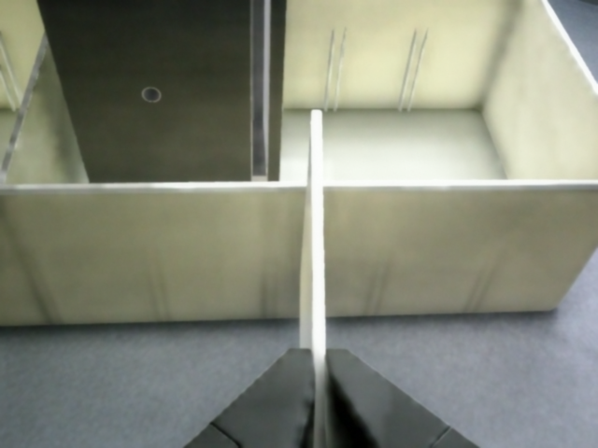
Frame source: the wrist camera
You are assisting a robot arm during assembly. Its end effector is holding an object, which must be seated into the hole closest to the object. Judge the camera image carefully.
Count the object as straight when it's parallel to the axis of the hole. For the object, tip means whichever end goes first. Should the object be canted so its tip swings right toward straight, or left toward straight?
Left
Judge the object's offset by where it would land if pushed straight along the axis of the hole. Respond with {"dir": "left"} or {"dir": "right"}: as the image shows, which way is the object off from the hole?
{"dir": "right"}
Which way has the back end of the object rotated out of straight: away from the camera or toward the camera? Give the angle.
Away from the camera, 4°
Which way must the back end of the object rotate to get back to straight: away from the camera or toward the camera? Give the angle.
Toward the camera, 4°
